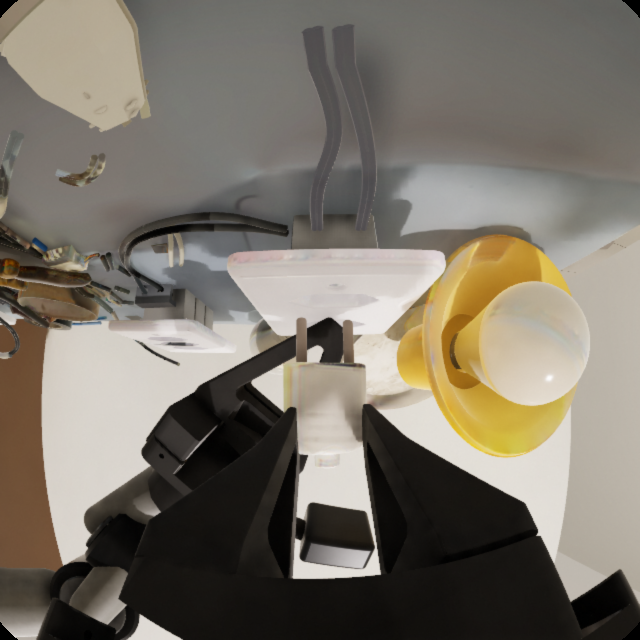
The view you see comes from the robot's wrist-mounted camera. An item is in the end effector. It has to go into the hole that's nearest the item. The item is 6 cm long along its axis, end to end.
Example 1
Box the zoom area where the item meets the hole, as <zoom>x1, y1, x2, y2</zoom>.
<zoom>180, 290, 420, 530</zoom>
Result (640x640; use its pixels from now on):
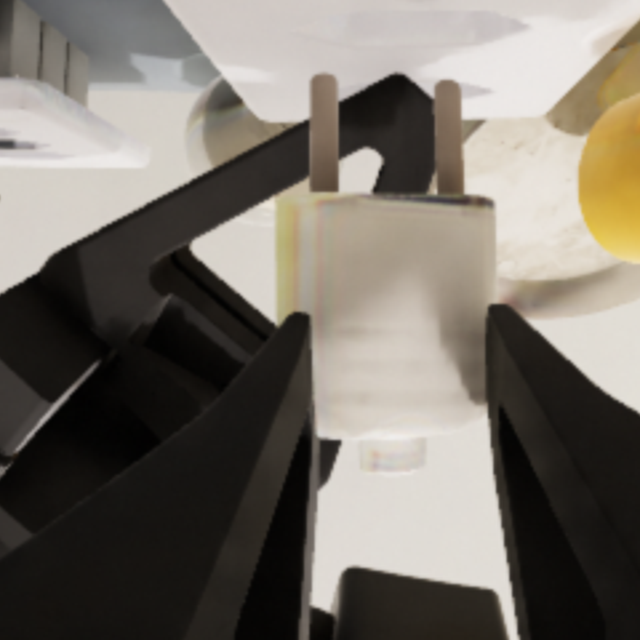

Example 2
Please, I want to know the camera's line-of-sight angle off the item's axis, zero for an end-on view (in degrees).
76

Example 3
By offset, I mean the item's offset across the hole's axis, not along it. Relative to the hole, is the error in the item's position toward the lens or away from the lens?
Toward the lens

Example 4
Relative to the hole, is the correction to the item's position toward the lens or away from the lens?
Away from the lens

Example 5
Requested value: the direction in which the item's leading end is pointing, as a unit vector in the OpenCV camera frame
[-0.01, -0.97, 0.24]

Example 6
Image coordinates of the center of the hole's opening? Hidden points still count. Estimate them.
(414, 30)

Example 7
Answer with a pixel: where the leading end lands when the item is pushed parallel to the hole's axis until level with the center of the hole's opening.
(385, 25)

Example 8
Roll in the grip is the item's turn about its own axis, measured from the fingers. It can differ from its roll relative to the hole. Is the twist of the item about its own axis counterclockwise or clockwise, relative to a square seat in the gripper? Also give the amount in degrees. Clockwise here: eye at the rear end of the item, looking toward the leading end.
16° clockwise

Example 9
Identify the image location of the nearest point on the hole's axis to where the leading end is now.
(415, 81)

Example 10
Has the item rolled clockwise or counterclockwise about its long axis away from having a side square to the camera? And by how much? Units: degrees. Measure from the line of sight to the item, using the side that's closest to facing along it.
16° clockwise

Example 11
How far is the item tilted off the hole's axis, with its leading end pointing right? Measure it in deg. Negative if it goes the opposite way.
0

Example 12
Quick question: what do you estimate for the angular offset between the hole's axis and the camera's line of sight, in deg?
73

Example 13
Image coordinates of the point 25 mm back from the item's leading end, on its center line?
(389, 239)

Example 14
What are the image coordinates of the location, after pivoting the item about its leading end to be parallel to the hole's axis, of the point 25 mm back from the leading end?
(389, 239)

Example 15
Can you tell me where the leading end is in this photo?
(386, 77)

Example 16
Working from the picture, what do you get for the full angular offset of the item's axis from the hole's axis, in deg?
0

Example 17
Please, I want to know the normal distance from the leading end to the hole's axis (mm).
5.5
